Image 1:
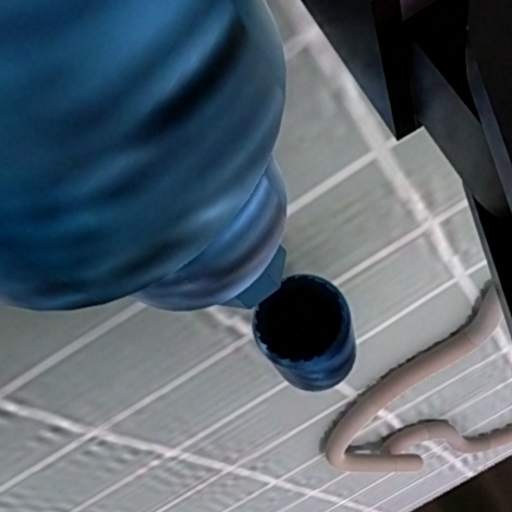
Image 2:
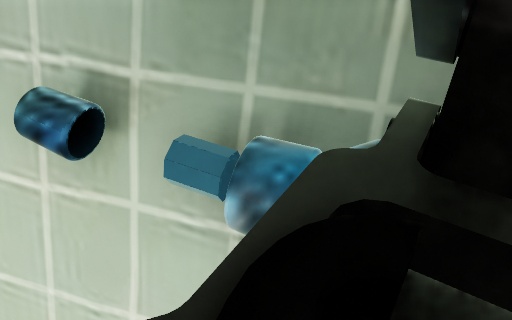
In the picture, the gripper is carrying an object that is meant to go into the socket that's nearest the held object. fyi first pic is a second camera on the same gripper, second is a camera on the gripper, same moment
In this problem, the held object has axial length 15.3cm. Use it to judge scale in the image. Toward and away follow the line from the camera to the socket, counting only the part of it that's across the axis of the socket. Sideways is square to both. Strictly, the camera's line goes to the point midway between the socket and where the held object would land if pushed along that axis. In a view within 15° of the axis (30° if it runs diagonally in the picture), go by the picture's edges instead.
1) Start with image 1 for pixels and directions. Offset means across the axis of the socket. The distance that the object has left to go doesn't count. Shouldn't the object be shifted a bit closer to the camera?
No

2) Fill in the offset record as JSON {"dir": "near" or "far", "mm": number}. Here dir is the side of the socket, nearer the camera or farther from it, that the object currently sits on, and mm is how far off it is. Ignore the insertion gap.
{"dir": "near", "mm": 1}

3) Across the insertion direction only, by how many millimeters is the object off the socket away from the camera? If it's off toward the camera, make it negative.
-1 mm

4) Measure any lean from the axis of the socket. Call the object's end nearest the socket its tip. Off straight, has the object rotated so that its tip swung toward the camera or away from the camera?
Away from the camera

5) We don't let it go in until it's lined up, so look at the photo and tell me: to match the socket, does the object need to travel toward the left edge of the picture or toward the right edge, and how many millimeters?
Toward the right edge, 5 mm

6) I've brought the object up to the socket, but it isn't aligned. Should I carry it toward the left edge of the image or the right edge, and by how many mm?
The right edge, 5 mm

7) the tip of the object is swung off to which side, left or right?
right

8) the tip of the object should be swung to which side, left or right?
left
